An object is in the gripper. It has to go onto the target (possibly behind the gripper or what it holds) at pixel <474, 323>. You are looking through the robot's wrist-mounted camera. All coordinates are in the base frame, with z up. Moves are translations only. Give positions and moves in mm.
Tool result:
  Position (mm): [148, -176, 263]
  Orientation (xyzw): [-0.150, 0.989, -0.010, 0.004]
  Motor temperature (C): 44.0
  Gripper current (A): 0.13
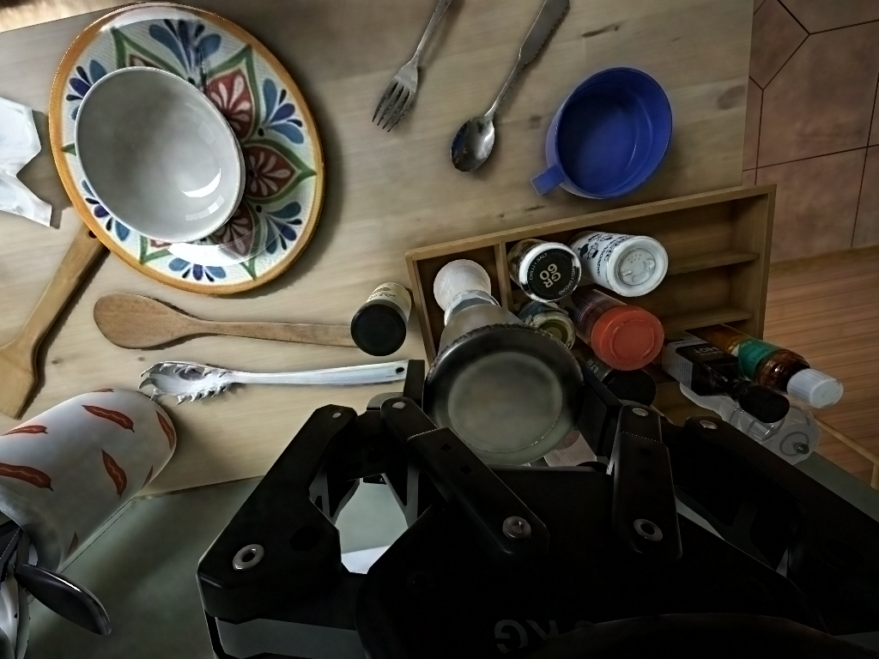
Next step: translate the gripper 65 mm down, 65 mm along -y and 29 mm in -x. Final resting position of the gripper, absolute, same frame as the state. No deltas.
[119, -241, 198]
